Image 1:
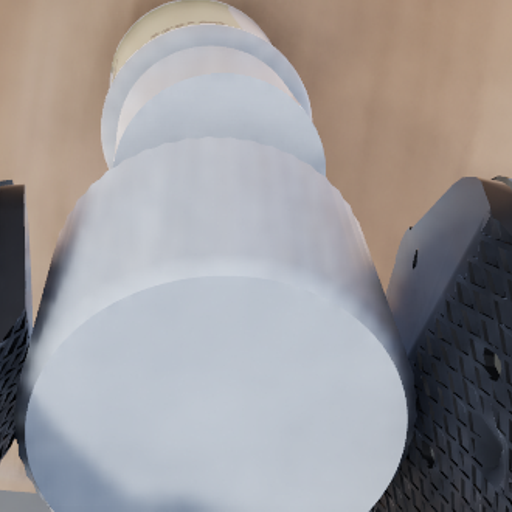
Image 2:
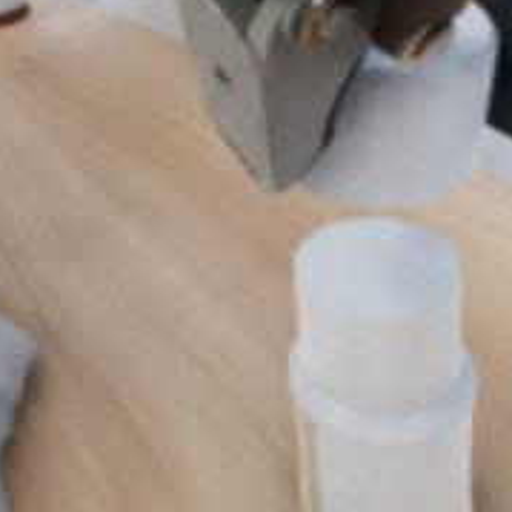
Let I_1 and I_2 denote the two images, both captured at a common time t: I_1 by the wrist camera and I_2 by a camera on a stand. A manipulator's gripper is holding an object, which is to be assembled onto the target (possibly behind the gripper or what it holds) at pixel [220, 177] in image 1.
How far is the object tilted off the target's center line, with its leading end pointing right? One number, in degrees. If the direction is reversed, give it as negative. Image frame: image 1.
4

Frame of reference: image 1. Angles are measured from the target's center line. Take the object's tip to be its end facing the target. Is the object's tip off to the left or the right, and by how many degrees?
The right, 4°

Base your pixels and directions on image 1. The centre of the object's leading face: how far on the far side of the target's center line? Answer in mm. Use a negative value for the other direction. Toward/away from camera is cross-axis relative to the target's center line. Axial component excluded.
1.5

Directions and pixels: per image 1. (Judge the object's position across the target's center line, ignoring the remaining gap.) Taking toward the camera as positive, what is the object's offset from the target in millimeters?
-1.5 mm

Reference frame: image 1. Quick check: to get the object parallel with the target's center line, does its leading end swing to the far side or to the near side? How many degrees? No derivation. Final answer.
Far side, 8°

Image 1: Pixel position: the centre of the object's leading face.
[211, 280]

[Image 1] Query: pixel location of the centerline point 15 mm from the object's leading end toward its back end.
[215, 368]

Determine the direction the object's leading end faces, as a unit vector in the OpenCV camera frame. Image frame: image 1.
[-0.06, -0.35, 0.94]

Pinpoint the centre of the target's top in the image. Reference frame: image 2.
[374, 262]

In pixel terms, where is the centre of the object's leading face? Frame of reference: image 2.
[368, 141]

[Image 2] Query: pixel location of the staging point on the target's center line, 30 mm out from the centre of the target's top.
[369, 125]

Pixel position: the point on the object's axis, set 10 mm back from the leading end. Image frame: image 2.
[372, 92]

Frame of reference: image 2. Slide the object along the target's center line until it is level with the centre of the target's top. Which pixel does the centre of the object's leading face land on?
[373, 276]

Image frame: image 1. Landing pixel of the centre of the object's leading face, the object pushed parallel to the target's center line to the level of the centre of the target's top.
[196, 193]
